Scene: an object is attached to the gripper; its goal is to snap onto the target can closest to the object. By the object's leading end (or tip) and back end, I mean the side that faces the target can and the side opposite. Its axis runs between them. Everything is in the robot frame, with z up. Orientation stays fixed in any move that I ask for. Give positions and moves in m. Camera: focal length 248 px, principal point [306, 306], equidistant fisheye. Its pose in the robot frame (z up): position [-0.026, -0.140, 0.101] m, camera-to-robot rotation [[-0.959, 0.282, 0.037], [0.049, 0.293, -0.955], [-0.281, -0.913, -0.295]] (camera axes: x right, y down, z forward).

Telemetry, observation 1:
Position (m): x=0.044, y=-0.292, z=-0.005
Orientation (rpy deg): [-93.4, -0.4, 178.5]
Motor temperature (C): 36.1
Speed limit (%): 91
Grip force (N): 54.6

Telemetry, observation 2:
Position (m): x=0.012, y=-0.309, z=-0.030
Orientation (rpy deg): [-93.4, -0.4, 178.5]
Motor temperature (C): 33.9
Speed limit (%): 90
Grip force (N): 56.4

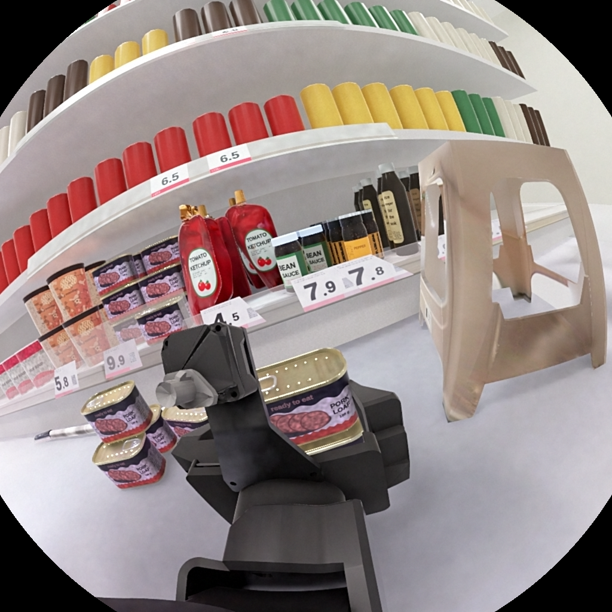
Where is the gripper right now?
x=0.012, y=-0.309, z=-0.030
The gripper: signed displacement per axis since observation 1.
x=-0.032, y=-0.017, z=-0.025
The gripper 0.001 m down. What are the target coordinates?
x=0.012, y=-0.309, z=-0.031
